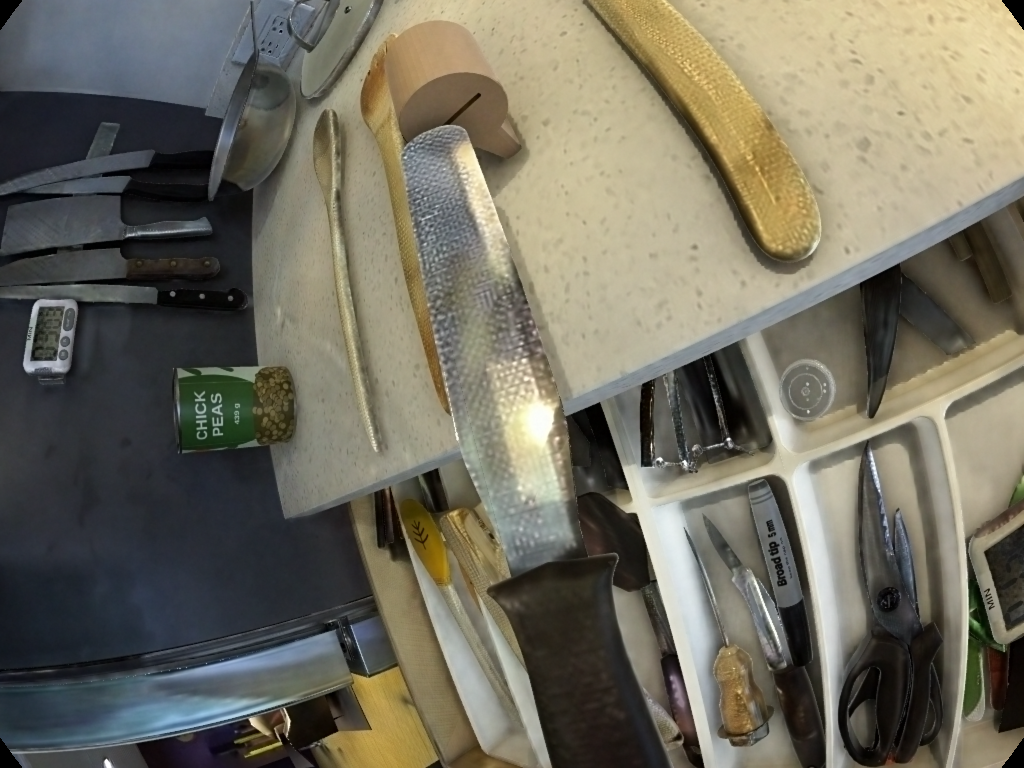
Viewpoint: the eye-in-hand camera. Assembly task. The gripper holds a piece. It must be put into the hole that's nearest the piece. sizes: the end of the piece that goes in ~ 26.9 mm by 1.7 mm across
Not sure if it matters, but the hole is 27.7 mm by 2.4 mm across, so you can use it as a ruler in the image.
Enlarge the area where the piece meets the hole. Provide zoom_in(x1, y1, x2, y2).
zoom_in(330, 50, 610, 330)
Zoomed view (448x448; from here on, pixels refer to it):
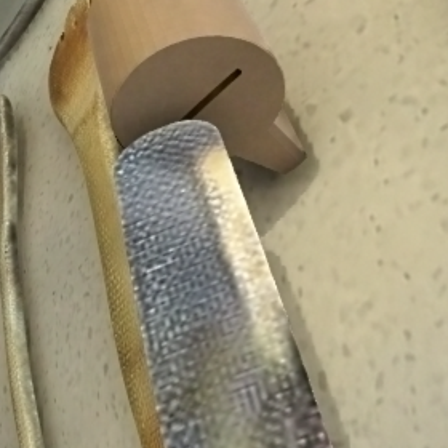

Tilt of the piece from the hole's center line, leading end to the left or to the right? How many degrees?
0°

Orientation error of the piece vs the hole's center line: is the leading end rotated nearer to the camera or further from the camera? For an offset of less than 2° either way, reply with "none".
further

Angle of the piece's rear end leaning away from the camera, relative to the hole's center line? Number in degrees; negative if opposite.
-6

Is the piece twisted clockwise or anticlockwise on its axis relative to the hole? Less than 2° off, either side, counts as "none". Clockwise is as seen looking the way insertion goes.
clockwise

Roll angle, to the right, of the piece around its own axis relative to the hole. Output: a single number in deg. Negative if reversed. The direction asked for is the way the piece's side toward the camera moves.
+28

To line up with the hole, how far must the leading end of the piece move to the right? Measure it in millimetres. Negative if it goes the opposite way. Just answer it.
+11

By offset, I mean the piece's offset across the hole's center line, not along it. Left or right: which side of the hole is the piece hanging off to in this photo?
left

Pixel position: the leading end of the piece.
(158, 130)

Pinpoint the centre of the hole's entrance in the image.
(200, 106)

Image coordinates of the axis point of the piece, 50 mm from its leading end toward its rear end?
(201, 267)

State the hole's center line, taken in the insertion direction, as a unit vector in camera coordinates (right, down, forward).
[-0.30, -0.93, 0.23]

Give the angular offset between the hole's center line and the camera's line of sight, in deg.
41°

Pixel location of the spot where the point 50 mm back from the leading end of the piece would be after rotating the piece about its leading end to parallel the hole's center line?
(208, 284)

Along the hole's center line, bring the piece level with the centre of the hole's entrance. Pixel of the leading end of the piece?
(155, 121)

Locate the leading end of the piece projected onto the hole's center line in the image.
(203, 114)
